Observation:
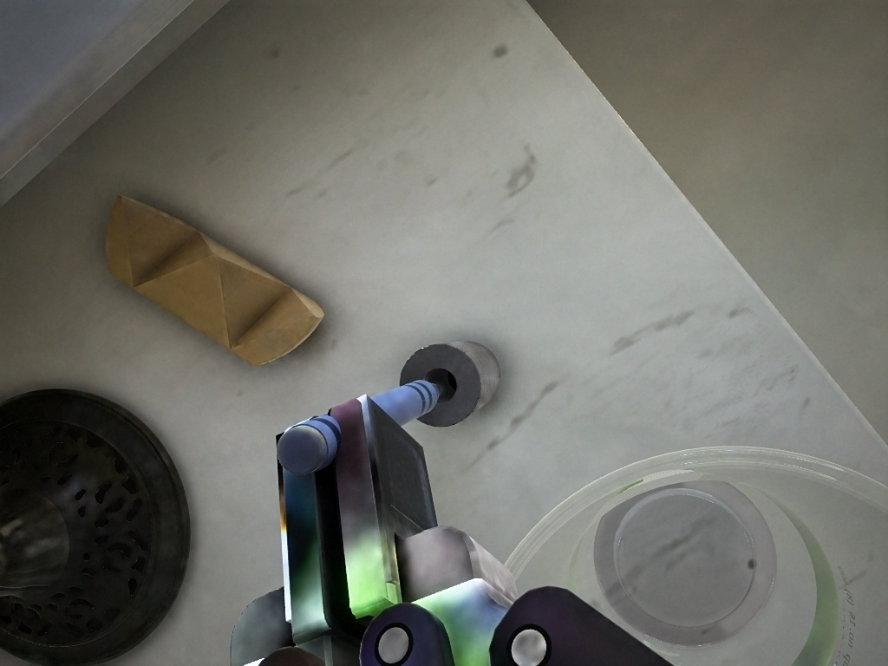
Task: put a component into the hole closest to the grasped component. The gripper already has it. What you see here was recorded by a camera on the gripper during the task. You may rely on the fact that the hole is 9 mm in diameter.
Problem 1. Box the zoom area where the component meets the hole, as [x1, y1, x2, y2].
[400, 340, 500, 440]
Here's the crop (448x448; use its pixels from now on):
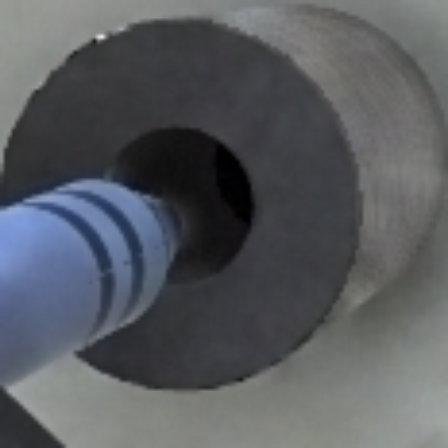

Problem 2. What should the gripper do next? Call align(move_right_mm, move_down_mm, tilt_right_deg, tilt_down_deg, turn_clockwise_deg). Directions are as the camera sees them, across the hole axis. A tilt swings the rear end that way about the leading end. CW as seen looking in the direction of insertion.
align(0.0, -0.8, 4, -2, 0)
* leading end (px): [153, 229]
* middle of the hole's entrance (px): [176, 205]
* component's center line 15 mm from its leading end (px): [81, 261]
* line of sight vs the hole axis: 11°

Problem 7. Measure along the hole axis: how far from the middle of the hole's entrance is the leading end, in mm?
Hard to tell when looking along the axis: roughly 0 to 14 mm. A side view would settle it.
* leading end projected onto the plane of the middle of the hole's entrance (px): [176, 219]
